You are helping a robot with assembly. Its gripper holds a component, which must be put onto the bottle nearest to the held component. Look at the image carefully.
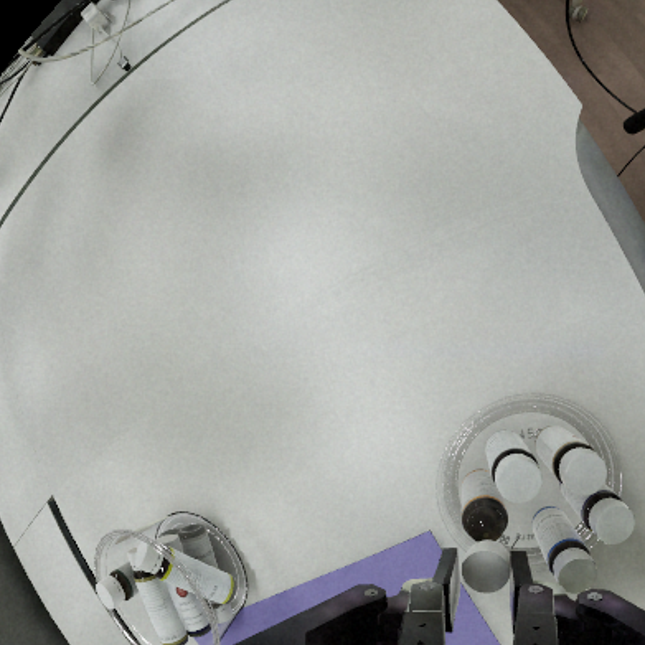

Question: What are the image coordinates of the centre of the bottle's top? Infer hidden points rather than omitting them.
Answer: (486, 527)
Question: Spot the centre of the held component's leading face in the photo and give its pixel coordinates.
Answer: (488, 560)
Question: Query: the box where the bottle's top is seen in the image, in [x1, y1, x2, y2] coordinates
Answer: [467, 510, 504, 543]
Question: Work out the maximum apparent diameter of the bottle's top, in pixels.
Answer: 37 px
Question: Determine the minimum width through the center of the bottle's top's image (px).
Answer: 34 px
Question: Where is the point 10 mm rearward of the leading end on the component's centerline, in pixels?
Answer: (486, 569)
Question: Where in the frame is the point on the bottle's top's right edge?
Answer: (504, 524)
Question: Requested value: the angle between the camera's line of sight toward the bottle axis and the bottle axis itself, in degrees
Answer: 23°
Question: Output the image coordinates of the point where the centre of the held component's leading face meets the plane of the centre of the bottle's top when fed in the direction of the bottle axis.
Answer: (486, 546)
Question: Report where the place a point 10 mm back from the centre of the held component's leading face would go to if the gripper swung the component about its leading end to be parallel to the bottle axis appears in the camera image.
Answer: (489, 570)
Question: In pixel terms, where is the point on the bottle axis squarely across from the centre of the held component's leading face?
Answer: (488, 540)
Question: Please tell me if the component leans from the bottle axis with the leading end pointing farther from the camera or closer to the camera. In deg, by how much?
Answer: farther, 4°
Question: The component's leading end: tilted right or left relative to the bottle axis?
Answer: right
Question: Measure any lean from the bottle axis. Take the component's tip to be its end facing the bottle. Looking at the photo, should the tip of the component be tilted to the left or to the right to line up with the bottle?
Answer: To the left.
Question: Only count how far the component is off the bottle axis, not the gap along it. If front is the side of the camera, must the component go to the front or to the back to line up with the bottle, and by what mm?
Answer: To the front, 10.3 mm.
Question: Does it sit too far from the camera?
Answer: Yes.
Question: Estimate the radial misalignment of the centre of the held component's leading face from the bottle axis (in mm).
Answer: 10.3 mm
